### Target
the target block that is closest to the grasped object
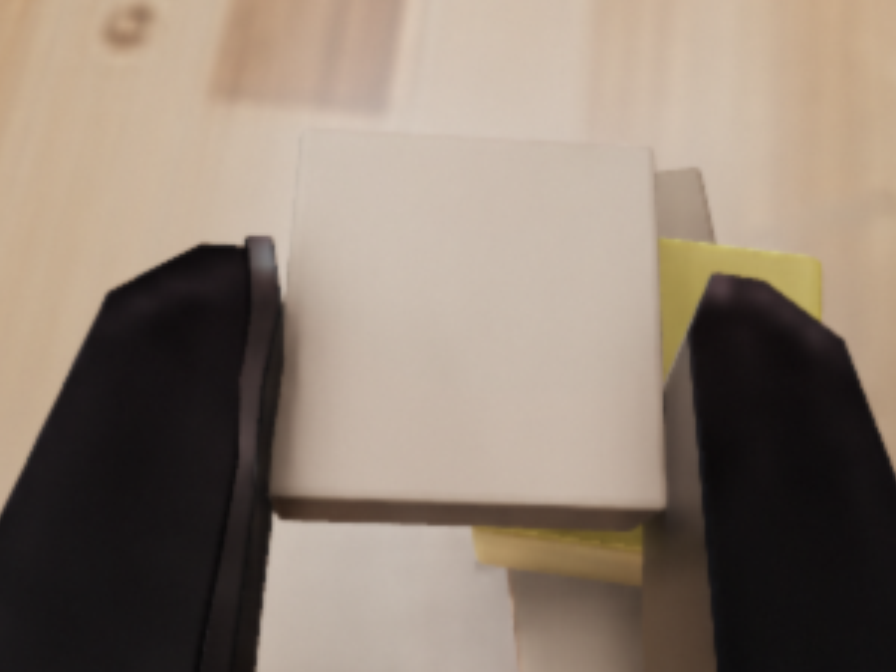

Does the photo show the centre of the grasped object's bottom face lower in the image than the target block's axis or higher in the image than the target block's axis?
Higher
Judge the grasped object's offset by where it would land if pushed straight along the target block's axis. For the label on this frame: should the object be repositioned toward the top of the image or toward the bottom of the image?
Bottom
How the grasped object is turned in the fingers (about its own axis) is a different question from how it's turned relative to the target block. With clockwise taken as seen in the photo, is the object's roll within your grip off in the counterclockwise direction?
Yes
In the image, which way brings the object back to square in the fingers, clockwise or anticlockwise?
clockwise
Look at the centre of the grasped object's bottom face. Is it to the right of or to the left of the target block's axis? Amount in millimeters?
Left, 16.8 mm
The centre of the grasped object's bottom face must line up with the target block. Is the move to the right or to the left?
Right
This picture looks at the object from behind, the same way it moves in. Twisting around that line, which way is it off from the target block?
Counterclockwise.
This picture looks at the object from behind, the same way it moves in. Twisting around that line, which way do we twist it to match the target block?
Clockwise.
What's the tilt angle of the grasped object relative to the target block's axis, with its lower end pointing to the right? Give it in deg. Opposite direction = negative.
-6
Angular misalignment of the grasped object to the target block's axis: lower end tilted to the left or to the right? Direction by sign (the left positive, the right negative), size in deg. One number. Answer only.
6
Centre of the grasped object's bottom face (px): [462, 350]
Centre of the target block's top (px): [654, 384]
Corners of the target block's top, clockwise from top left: [506, 214], [826, 252], [821, 577], [464, 528]
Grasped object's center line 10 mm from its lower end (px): [471, 320]
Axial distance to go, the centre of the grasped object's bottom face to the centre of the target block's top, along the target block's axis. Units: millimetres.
Unclear from nearly end-on: roughly 0 to 11 mm. A side view would help.
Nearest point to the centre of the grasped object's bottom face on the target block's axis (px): [656, 379]
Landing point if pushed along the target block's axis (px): [462, 355]
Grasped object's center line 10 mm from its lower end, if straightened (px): [458, 318]
